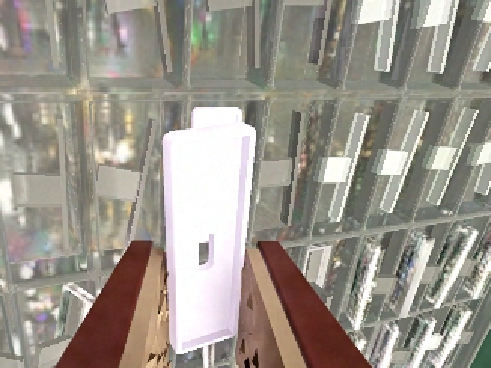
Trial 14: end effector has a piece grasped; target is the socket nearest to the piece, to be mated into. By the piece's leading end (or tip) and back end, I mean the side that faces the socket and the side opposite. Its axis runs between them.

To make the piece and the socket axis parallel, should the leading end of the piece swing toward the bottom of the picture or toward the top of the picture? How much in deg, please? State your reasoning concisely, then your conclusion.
Leading end at x=201, y=247
10 mm back along its center line: x=234, y=282
If it were straight, that would be at x=233, y=278
The difference has a component of 4.1 px toward the bottom of the picture
At about 6.39 px/mm, that's 4.1 / 6.39 = 0.6 mm
Its back end leans asin(0.6 / 10) = 3° that way, so its leading end points toward the top of the picture
So: 3° down
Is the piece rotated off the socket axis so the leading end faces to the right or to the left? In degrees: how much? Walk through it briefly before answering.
Leading end at x=201, y=247
10 mm back along its center line: x=234, y=282
If it were straight, that would be at x=233, y=278
The difference has a component of 1.7 px to the right
At about 6.68 px/mm, that's 1.7 / 6.68 = 0.3 mm
Its back end leans asin(0.3 / 10) = 2° that way, so its leading end points to the left
So: 2° left
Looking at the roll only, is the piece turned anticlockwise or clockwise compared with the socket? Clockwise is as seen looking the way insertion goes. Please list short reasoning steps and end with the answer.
Across its leading end, its midline runs from x=165, y=256 to x=235, y=239
Matched to the socket, that would run from x=165, y=253 to x=235, y=242
So it's rolled about 5° anticlockwise
So: anticlockwise
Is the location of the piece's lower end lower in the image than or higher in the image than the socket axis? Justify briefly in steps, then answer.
Leading end at x=201, y=247, socket at x=138, y=190
Gap along the axis ≈ 45.0 mm
Pushed straight in, it lands at x=119, y=168
Its miss has a component of 24.2 px toward the top of the picture
Scale that way ≈ 4.09 px/mm
Offset = 24.2 / 4.09 = 5.9 mm
So: higher
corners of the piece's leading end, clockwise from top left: x=160, y=131, x=244, y=119, x=229, y=325, x=168, y=345
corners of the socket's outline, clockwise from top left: x=90, y=100, x=182, y=99, x=175, y=259, x=100, y=270
